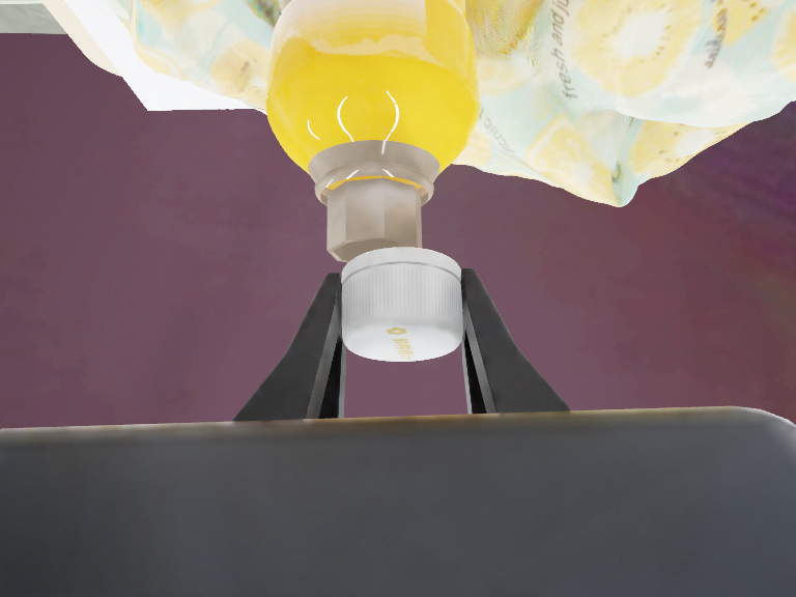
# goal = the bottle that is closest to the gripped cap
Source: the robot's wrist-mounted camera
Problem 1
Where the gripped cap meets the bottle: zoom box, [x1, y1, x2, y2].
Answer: [220, 170, 480, 430]
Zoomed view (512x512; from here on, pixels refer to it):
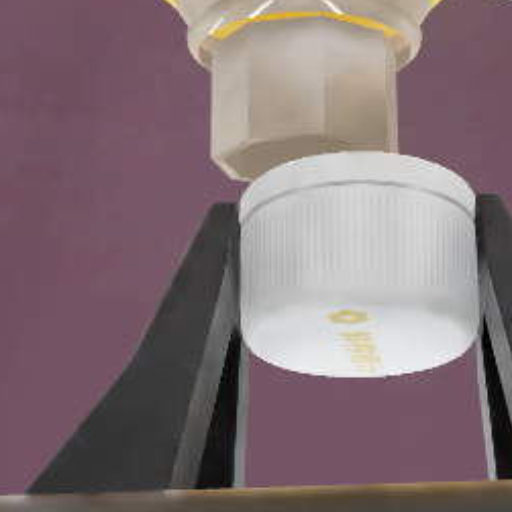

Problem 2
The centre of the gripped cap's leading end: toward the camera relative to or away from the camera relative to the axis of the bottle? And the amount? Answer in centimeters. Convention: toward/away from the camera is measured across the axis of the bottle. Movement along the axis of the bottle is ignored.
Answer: Toward, 0.36 cm

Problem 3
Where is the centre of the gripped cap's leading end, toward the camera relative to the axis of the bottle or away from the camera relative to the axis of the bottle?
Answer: Toward

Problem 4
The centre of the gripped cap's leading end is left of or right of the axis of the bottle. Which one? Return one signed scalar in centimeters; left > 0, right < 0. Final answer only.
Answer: -0.69

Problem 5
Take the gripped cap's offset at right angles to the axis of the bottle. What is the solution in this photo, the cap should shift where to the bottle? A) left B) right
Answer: A

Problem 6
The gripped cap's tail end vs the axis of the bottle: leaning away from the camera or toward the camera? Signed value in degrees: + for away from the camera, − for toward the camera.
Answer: -11

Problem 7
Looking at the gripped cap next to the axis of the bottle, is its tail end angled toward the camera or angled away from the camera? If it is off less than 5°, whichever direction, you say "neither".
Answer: Toward
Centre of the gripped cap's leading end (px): [358, 206]
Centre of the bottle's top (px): [306, 162]
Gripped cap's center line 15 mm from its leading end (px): [359, 312]
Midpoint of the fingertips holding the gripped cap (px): [357, 225]
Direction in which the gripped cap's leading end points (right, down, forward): [-0.01, -0.92, 0.40]
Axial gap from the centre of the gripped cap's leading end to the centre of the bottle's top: 0.73 cm
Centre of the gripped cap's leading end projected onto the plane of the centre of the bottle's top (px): [357, 154]
